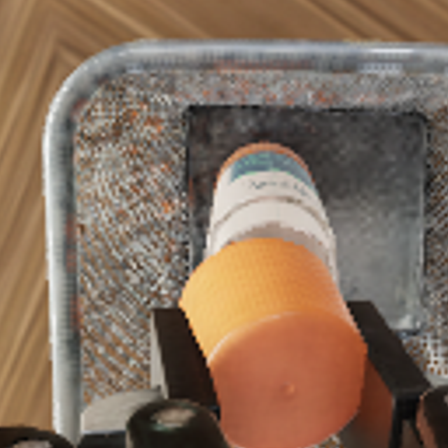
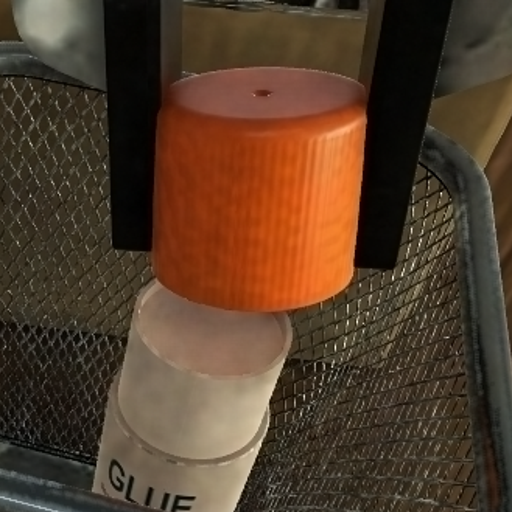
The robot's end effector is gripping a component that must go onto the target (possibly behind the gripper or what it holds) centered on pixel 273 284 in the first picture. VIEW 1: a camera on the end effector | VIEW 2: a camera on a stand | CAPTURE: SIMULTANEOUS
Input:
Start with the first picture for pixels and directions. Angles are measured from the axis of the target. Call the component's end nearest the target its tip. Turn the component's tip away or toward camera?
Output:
away

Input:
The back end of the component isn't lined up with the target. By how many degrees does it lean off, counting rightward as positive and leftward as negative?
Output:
+9°

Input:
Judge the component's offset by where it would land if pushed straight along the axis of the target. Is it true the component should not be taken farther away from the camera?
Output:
Yes

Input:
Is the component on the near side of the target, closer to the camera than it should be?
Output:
No

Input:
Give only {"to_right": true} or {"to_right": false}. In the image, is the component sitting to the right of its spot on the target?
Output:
{"to_right": false}

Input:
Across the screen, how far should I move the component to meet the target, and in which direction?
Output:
3 mm to the right
